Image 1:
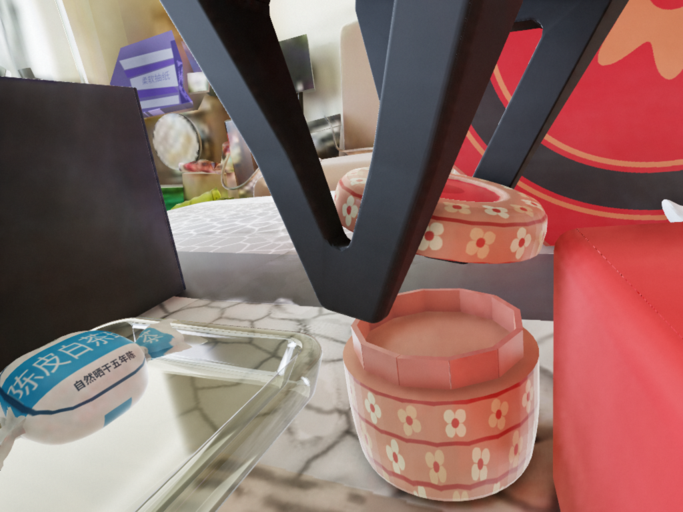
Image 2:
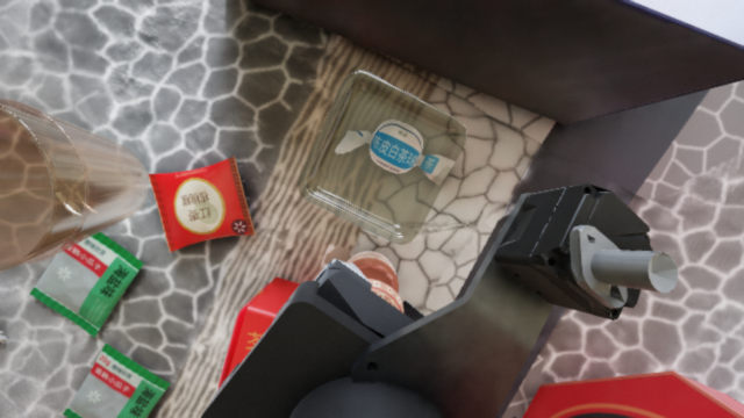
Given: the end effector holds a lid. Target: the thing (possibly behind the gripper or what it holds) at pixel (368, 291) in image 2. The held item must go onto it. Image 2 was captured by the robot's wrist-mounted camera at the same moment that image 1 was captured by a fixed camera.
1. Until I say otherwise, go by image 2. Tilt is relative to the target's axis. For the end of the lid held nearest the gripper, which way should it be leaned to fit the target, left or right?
right
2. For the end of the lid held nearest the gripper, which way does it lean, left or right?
left
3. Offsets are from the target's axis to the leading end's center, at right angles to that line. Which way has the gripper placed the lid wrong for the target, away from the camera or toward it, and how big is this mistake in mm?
Away from the camera, 2 mm.
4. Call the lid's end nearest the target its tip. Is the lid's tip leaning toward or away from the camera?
It's leaning toward the camera.
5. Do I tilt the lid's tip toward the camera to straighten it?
No.
